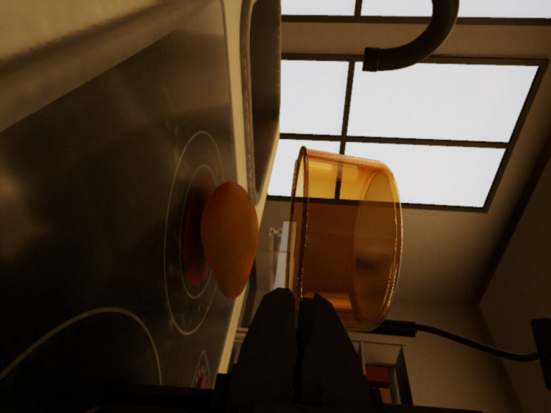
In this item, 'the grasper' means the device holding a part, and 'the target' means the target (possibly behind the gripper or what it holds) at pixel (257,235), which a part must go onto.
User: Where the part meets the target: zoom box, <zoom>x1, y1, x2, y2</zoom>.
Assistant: <zoom>180, 40, 510, 370</zoom>
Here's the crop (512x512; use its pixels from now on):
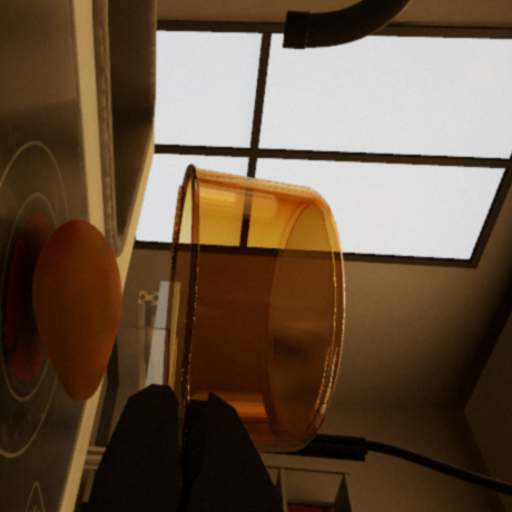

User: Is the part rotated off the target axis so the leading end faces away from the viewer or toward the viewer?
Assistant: Toward

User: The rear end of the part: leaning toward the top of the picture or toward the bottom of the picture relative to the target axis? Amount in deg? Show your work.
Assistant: Leading end at [175, 306]
30 mm back along its center line: [274, 315]
If it were straight, that would be at [276, 313]
The difference has a component of 1.9 px toward the bottom of the picture
At about 3.37 px/mm, that's 1.9 / 3.37 = 0.6 mm
Its rear end leans asin(0.6 / 30) = 1° that way, so its leading end points toward the top of the picture
Answer: 1° down
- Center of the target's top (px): [120, 302]
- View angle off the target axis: 82°
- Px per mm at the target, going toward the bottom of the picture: 3.4
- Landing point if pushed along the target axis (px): [122, 303]
